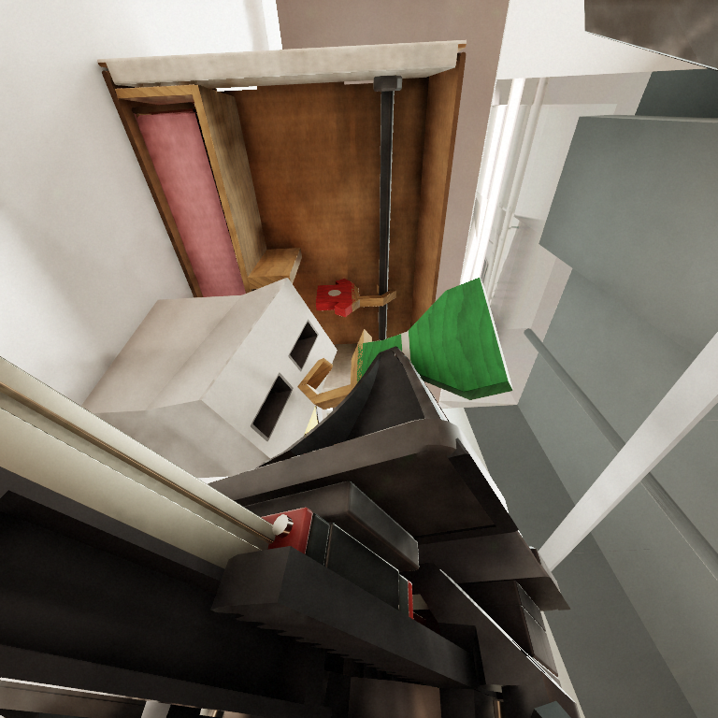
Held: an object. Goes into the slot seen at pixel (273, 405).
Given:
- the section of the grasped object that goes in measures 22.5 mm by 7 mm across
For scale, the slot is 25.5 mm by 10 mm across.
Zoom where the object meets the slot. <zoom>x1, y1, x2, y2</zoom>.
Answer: <zoom>200, 240, 520, 560</zoom>
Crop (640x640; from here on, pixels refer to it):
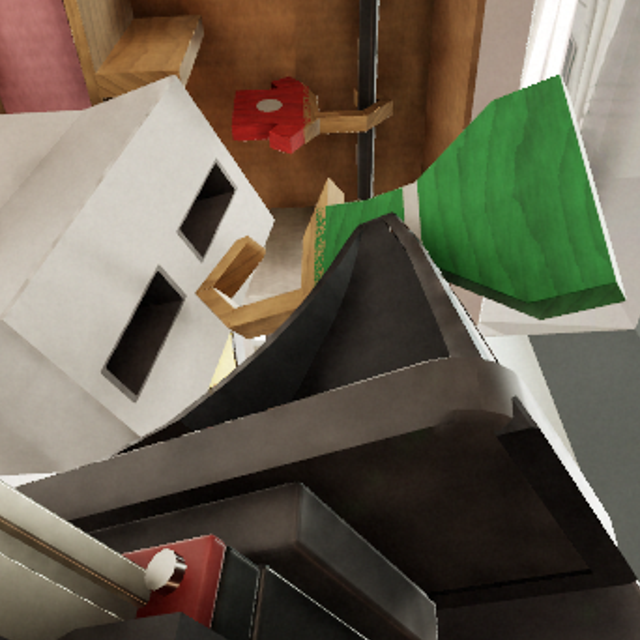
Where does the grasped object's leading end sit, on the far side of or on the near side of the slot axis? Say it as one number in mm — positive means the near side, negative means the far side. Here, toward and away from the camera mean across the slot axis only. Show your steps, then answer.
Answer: Leading end at [204, 299], slot at [147, 330]
Gap along the axis ≈ 3.1 mm
Pushed straight in, it lands at [194, 300]
Its miss has a component of 50.0 px to the far side
Scale that way ≈ 3.1 px/mm
Offset = 50.0 / 3.1 = 16.1 mm
So: -16.1
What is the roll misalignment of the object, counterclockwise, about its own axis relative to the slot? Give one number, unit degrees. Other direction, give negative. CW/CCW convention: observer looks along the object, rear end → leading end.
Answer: 15
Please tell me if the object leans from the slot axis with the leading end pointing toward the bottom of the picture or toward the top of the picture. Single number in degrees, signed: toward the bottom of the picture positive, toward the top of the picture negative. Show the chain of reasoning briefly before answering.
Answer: Leading end at [204, 299]
50 mm back along its center line: [400, 236]
If it were straight, that would be at [407, 263]
The difference has a component of 27.8 px toward the top of the picture
At about 5.18 px/mm, that's 27.8 / 5.18 = 5.4 mm
Its rear end leans asin(5.4 / 50) = 6° that way, so its leading end points toward the bottom of the picture
So: 6
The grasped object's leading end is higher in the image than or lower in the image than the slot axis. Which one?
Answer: Higher
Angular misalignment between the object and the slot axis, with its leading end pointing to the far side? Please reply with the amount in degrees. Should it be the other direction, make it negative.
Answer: 1
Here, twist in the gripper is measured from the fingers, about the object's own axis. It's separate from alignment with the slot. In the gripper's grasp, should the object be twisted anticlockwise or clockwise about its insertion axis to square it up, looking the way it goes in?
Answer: Clockwise
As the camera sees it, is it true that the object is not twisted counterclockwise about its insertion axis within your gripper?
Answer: No
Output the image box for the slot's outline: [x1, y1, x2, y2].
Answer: [105, 269, 183, 396]
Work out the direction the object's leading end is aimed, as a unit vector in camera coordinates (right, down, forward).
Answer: [-0.84, 0.29, 0.47]
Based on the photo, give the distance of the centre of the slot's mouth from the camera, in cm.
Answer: 13.7 cm
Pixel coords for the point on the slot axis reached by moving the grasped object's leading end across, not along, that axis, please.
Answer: [158, 328]
